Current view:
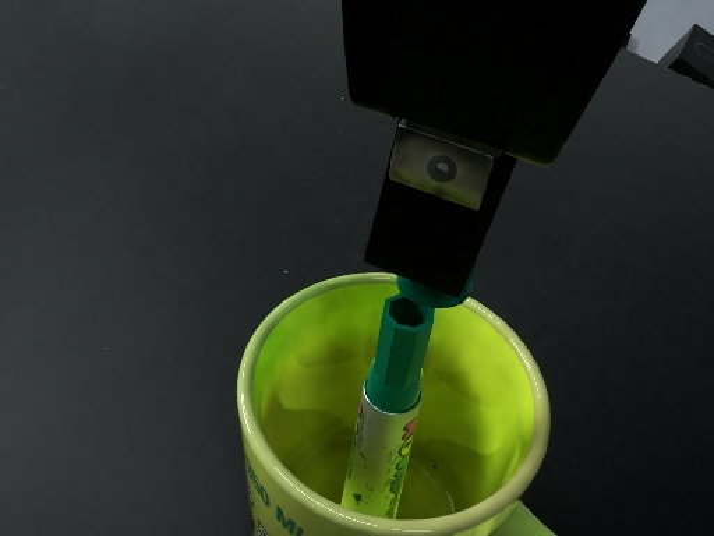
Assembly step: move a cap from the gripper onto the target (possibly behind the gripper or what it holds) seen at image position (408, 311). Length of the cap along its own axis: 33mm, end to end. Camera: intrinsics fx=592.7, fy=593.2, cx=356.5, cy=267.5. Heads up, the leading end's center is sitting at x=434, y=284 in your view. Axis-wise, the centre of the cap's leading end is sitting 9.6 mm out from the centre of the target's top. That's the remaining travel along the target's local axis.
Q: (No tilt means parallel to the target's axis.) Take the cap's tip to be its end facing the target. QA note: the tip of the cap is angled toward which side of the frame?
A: Right
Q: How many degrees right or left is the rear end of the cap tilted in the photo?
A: 4° left.
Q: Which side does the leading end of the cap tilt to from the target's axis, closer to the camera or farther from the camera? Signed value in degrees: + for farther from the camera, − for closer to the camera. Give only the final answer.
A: -3
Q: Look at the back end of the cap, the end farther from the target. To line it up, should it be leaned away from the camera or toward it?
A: Toward it
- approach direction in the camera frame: [-0.08, 0.74, 0.67]
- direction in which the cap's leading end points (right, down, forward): [-0.03, 0.78, 0.62]
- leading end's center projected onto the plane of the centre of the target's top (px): x=427, y=313
